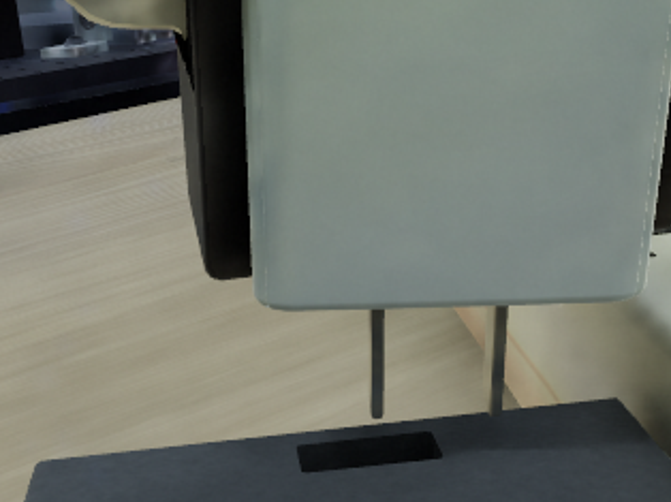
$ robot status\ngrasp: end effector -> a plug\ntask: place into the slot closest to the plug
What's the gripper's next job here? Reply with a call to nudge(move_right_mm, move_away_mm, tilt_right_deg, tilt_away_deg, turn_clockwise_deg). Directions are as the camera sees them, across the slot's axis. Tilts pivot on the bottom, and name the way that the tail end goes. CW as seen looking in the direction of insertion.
nudge(-7.4, -4.2, -3, 4, -6)
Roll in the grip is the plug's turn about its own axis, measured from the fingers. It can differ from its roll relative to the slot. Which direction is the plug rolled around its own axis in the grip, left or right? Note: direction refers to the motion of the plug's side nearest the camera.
Left
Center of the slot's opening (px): (367, 451)
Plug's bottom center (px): (433, 407)
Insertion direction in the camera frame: [0.12, 0.92, 0.39]
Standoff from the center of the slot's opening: 3 mm
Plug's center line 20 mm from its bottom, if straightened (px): (425, 229)
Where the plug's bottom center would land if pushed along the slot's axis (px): (434, 432)
